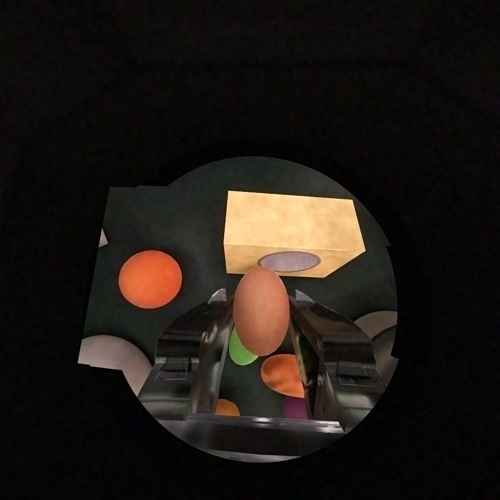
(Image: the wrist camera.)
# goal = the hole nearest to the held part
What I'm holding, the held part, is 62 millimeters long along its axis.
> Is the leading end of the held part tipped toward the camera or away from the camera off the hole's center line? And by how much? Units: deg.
Away, 6 degrees

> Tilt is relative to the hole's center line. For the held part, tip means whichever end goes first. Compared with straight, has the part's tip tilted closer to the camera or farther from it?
Farther from the camera.
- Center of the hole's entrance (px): (288, 263)
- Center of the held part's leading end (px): (261, 268)
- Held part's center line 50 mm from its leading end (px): (261, 335)
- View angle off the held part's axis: 64 degrees
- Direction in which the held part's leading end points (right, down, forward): [0.03, -0.86, 0.52]
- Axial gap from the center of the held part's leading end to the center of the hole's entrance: 3.8 mm
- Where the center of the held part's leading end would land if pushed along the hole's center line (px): (261, 263)
